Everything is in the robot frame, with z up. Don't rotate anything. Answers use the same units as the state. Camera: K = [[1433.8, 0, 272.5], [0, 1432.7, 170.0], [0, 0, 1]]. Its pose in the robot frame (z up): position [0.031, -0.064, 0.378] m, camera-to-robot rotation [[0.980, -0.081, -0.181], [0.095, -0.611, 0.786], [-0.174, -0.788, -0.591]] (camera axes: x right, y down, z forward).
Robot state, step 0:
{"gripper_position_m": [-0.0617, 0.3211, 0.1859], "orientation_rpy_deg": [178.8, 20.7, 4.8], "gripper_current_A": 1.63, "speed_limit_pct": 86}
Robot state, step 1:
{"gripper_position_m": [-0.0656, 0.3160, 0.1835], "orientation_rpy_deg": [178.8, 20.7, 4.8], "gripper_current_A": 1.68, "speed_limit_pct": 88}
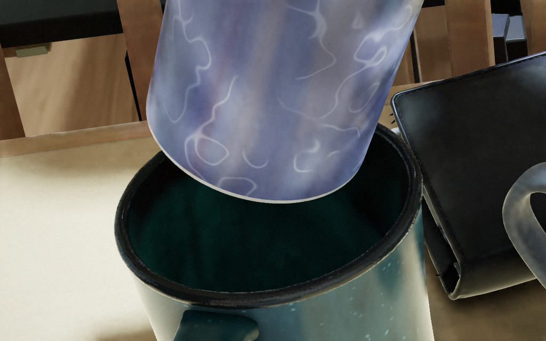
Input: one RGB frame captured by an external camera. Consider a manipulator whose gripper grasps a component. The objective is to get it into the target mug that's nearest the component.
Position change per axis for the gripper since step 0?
[-0.0039, -0.0051, -0.0024]
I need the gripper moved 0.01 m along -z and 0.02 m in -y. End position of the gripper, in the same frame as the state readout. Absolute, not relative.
[-0.0656, 0.2960, 0.1735]
